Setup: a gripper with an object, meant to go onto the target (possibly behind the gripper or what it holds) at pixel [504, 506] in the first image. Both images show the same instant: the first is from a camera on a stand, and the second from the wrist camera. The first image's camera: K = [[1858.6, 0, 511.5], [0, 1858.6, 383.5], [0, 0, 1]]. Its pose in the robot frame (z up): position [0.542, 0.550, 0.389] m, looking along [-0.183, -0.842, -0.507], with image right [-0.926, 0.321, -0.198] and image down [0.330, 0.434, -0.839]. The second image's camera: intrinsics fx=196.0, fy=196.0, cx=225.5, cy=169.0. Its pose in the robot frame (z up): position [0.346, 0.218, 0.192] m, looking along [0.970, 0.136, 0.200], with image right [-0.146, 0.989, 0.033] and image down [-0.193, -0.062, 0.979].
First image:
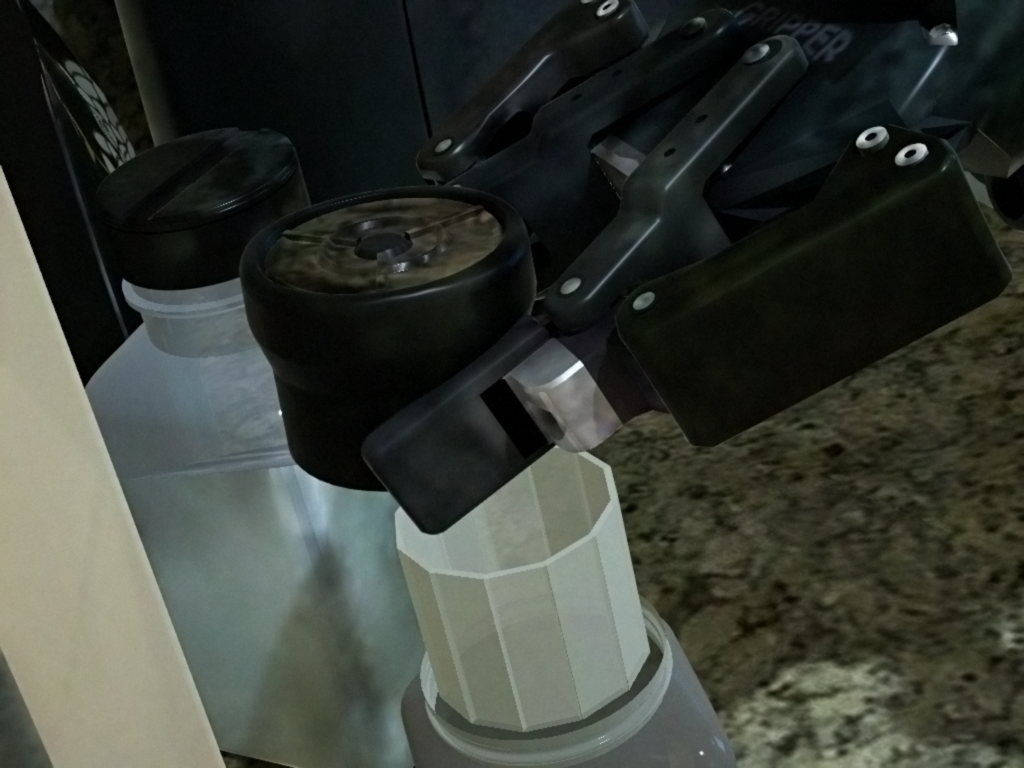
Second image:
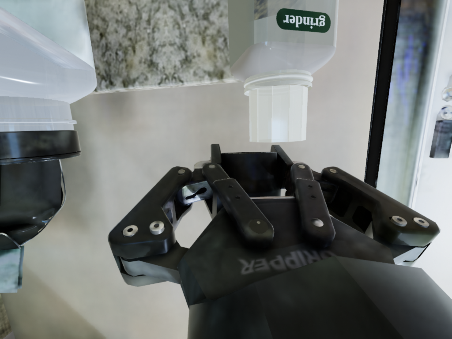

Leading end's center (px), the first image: (413, 427)
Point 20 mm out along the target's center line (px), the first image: (481, 413)
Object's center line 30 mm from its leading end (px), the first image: (390, 282)
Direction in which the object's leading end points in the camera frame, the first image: [0.11, 0.88, 0.47]
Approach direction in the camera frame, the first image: [0.20, 0.84, 0.51]
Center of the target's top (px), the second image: (276, 140)
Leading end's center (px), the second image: (246, 152)
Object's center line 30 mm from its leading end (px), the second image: (247, 189)
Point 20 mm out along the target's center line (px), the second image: (275, 166)
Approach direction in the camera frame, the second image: [-0.03, -0.98, -0.20]
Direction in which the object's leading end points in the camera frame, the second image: [-0.03, -0.99, -0.10]
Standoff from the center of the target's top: 9.1 mm
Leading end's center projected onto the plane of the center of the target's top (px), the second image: (246, 141)
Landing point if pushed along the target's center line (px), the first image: (424, 467)

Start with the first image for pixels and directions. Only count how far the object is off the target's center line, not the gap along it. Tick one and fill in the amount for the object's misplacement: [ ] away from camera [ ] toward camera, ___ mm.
Away from camera, 19.3 mm

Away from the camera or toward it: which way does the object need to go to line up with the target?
toward

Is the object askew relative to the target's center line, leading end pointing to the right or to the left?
Left

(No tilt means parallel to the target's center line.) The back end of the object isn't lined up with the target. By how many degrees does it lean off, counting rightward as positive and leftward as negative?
+5°

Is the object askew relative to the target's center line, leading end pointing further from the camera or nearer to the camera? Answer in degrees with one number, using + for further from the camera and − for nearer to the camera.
-2

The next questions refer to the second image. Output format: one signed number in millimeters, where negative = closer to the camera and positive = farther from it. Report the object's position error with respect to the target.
1.8

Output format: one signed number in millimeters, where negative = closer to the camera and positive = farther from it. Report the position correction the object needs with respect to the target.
-1.8
